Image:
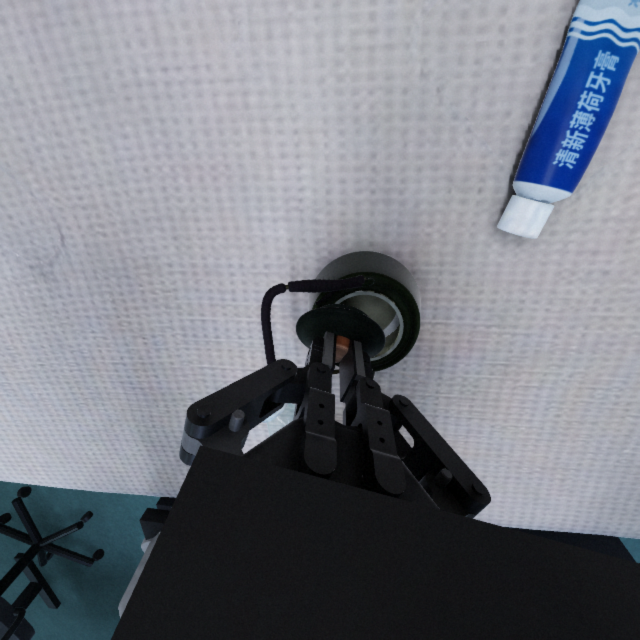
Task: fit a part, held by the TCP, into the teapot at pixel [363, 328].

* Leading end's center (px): (342, 322)
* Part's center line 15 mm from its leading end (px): (338, 340)
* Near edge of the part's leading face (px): (340, 303)
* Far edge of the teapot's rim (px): (361, 359)
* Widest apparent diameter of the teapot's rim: 72 px
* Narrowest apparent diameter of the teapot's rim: 63 px
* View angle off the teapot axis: 25 degrees
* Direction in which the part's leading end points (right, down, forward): [0.20, -0.80, 0.57]
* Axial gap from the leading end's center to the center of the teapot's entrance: 17 mm
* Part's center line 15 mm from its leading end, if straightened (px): (341, 332)
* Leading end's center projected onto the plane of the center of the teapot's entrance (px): (343, 313)
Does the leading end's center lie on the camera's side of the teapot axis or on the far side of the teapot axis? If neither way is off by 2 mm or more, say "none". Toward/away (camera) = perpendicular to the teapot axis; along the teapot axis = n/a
Camera's side
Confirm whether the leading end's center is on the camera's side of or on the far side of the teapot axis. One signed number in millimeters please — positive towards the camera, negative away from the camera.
12
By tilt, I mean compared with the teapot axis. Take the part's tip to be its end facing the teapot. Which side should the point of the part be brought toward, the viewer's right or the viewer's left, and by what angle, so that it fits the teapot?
The viewer's left, 5°
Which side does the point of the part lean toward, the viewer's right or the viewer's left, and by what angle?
The viewer's right, 5°
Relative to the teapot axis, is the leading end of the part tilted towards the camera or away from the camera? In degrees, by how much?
30 degrees towards
